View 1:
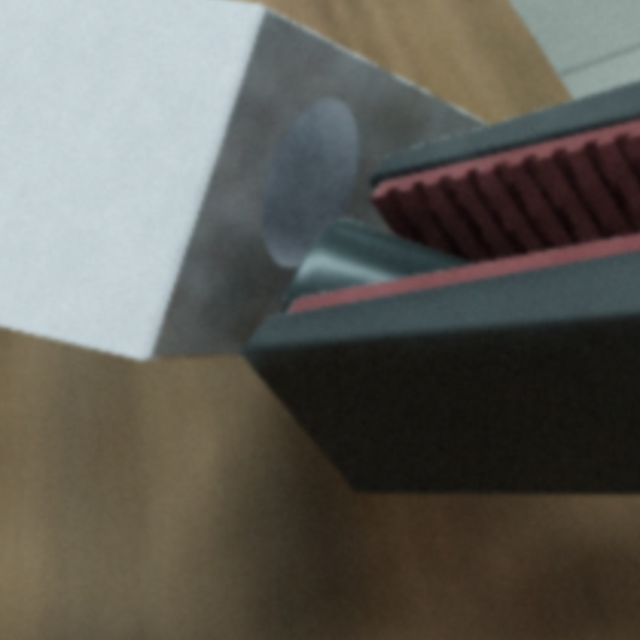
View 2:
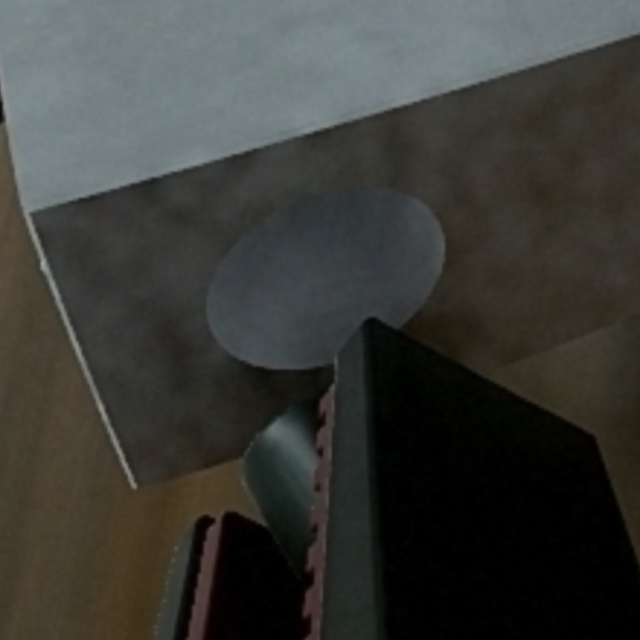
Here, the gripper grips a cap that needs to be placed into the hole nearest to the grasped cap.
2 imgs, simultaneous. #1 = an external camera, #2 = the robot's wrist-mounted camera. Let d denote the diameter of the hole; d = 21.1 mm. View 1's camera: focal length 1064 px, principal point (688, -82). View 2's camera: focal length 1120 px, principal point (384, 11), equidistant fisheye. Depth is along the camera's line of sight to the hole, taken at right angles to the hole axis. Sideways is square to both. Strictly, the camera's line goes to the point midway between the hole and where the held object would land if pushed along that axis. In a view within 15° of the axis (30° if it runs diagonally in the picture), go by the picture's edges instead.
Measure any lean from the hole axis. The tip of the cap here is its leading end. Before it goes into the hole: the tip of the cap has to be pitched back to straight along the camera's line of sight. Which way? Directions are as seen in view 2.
Away from the lens

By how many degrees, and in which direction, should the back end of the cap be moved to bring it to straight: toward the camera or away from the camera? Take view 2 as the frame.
7.5°, toward the camera

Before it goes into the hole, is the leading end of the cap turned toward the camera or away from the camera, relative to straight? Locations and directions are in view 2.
toward

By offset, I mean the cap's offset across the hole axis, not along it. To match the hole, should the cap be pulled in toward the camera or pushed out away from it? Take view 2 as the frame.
Pulled in

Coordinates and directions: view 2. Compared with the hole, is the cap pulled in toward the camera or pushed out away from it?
Pushed out

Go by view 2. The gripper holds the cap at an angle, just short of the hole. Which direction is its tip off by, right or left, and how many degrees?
Left, 5.9 degrees

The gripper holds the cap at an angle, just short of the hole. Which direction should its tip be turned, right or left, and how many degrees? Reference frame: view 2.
Right, 5.9 degrees

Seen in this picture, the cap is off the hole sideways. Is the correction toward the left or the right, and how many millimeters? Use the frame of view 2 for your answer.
Toward the right, 6 mm
